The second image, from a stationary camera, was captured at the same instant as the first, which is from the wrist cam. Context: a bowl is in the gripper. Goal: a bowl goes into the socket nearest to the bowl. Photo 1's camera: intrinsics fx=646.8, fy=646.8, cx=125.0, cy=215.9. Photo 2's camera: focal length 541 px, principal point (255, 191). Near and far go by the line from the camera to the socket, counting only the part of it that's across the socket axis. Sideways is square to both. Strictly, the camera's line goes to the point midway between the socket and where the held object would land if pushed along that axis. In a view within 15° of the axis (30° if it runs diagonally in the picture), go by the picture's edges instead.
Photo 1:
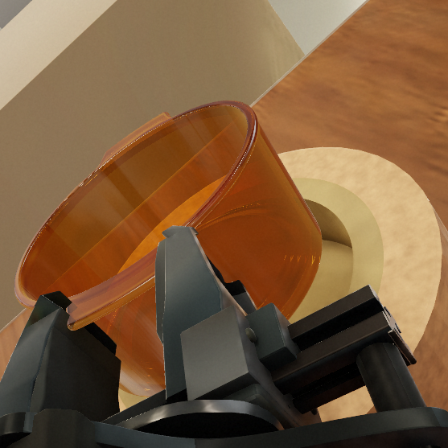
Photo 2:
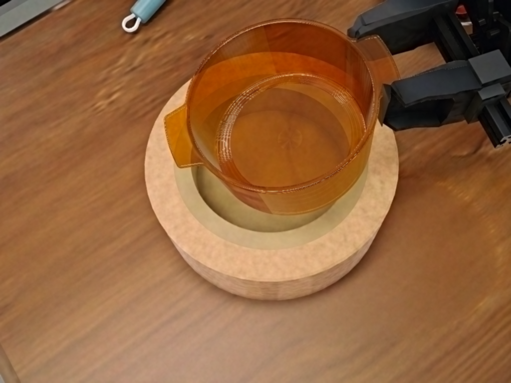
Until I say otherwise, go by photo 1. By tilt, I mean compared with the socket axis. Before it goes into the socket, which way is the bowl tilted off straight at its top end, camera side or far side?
Far side

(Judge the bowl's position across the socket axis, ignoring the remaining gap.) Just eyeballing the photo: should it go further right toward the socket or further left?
It should go further right.

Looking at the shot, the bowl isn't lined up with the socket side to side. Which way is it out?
Left

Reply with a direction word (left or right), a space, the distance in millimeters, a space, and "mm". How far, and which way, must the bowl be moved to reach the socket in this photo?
right 6 mm

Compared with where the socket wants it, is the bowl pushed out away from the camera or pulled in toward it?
Pulled in
